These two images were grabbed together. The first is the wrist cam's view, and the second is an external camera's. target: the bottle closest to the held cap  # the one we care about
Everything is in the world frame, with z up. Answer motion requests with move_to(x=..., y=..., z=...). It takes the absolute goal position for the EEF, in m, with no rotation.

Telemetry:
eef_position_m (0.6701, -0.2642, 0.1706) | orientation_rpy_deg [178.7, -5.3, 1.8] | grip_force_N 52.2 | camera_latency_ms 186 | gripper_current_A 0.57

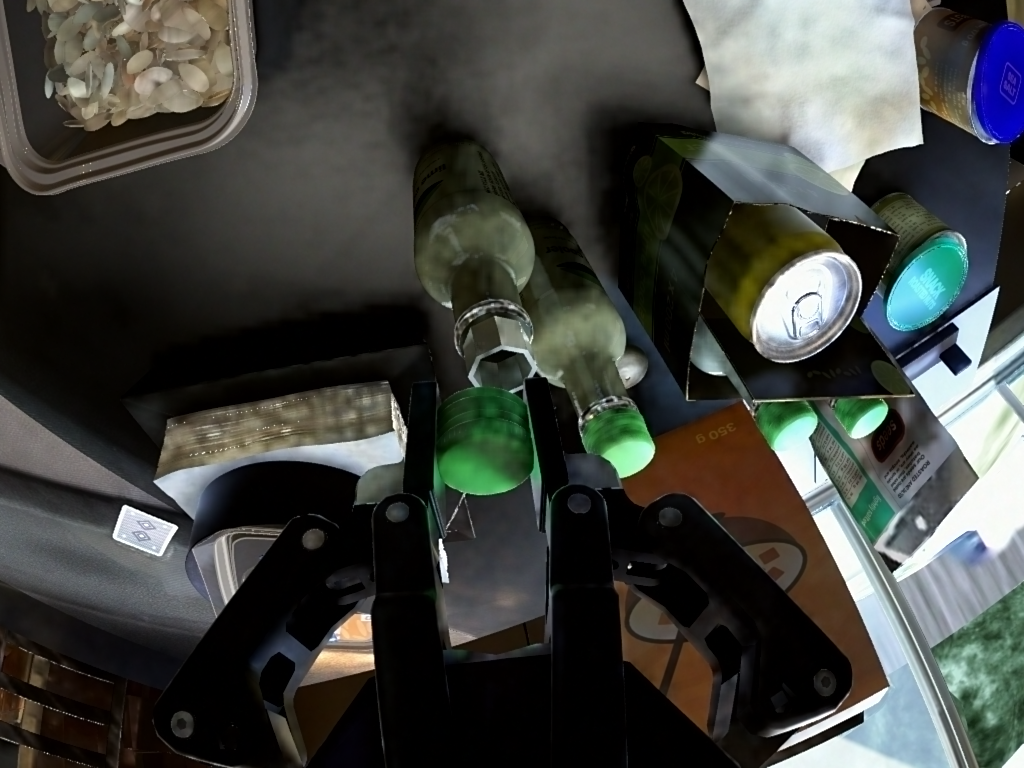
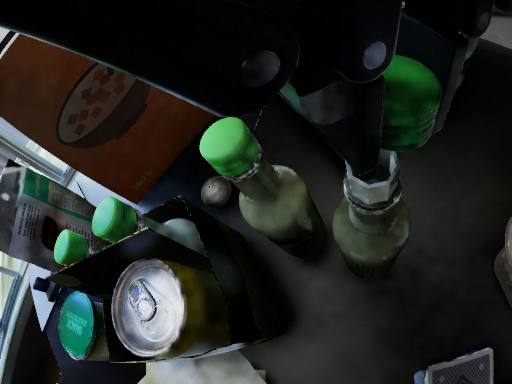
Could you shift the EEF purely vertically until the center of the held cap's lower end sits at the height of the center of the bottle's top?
move_to(x=0.6701, y=-0.2642, z=0.1536)
